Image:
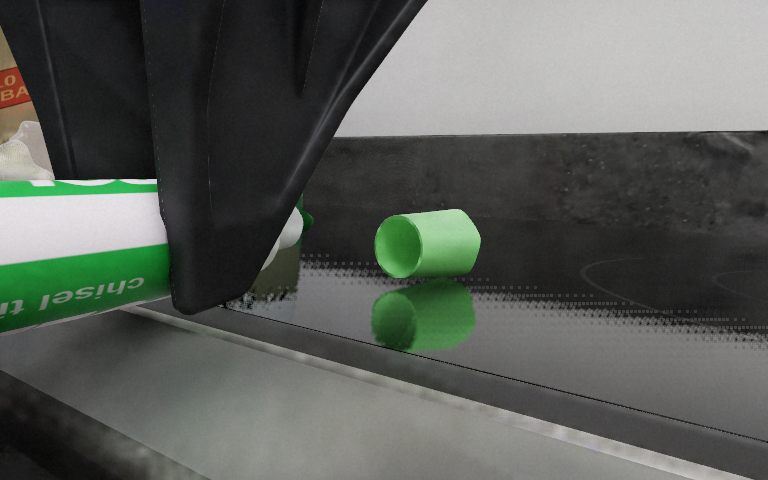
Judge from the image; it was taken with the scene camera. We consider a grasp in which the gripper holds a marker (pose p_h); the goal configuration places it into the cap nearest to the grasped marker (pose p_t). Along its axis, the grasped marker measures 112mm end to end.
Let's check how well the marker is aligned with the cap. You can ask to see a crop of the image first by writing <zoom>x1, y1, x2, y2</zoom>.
<zoom>260, 80, 500, 320</zoom>
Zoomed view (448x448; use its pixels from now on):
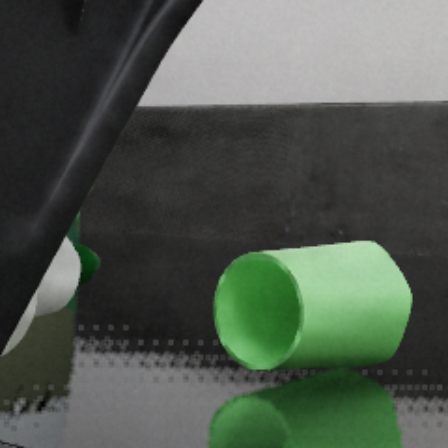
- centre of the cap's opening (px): [257, 311]
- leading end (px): [95, 262]
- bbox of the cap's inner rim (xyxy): [216, 257, 300, 365]
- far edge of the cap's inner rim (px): [216, 312]
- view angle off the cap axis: 40°
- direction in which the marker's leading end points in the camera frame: [0.48, -0.10, 0.87]
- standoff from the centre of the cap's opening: 31 mm
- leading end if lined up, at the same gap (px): [79, 324]
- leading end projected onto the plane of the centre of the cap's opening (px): [273, 259]

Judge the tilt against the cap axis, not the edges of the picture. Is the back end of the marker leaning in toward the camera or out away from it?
toward

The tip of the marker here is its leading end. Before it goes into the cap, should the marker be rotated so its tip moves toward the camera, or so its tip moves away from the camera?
It should be rotated so its tip moves toward the camera.

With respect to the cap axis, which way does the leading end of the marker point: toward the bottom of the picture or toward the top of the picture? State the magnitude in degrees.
up, 4°

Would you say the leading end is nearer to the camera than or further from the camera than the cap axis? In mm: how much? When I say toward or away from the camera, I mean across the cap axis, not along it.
nearer, 3 mm

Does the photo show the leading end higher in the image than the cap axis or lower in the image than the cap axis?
higher

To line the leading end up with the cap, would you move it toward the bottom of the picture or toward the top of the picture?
down
